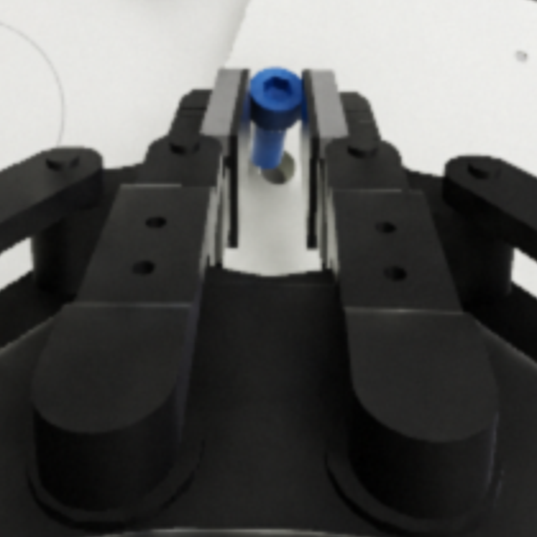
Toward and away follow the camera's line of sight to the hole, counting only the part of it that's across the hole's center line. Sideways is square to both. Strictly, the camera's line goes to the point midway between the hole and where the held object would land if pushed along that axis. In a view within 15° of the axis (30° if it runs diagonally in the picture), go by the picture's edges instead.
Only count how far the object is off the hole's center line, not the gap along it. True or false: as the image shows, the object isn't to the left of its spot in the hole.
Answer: False
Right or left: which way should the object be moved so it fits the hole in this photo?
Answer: right
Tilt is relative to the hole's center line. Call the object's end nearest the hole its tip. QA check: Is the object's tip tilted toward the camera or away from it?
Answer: The tip is tilted 11° toward the camera.
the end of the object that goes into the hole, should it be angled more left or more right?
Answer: left
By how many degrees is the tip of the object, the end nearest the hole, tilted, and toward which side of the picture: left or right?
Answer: 9° to the right
